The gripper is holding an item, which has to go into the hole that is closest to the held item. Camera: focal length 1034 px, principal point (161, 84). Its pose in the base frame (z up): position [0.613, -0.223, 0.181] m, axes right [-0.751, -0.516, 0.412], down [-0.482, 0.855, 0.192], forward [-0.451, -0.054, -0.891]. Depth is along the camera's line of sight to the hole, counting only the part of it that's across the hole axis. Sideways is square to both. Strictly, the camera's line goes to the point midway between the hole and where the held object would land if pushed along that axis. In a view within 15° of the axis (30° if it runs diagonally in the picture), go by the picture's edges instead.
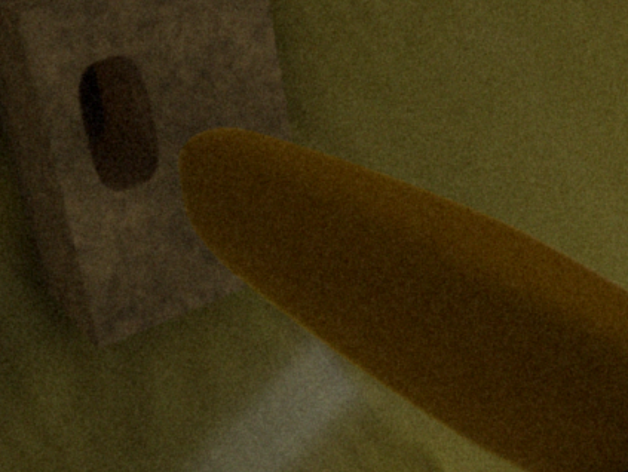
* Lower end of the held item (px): (192, 175)
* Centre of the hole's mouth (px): (119, 124)
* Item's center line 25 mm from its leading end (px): (323, 246)
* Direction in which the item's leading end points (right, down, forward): [-0.55, -0.24, 0.80]
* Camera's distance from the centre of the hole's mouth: 16.7 cm
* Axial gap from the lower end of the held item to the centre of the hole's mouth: 35.2 mm
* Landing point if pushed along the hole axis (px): (95, 115)
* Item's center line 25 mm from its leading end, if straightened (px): (294, 238)

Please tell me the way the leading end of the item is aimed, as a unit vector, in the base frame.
[0.17, 0.04, -0.98]

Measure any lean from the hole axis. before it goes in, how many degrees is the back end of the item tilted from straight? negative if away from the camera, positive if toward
-10°

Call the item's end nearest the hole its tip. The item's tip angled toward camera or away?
toward

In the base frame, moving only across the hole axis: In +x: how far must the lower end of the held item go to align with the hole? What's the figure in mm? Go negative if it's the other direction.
-4.4

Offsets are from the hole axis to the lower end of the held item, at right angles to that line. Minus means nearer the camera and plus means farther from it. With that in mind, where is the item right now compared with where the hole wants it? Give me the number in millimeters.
-4.4 mm

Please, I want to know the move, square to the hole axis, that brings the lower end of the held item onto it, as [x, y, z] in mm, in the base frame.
[-4.4, -0.8, 0.0]

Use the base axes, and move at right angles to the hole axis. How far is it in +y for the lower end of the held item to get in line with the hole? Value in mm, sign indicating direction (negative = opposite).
-0.8
